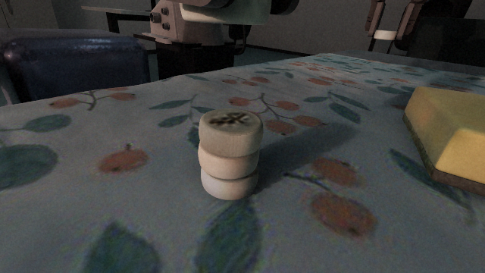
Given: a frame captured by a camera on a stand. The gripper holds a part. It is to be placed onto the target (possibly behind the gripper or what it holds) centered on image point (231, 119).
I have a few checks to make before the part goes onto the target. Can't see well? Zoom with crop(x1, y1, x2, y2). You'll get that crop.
crop(110, 0, 310, 200)
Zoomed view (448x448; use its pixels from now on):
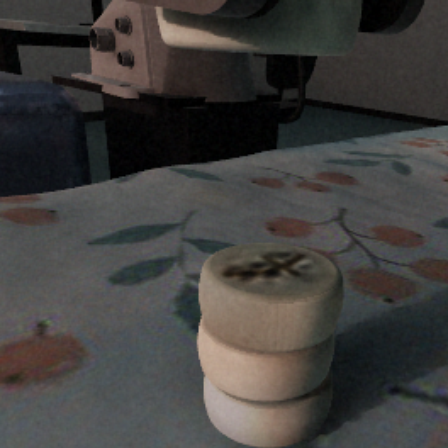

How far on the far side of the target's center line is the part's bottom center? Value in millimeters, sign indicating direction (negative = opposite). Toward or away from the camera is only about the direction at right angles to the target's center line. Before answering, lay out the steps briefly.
Bottom at (259, 51), target at (273, 266)
Gap along the axis ≈ 32.3 mm
Pushed straight on, it lands at (250, 279)
Its miss has a component of 14.6 px closer to the camera
Scale that way ≈ 2.57 px/mm
Offset = 14.6 / 2.57 = 5.7 mm
Final answer: -5.7

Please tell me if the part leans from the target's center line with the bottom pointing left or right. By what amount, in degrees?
Right, 2 degrees
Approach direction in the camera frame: [-0.08, 0.88, 0.47]
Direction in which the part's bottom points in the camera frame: [-0.04, 0.88, 0.47]
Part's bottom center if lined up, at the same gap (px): (286, 52)
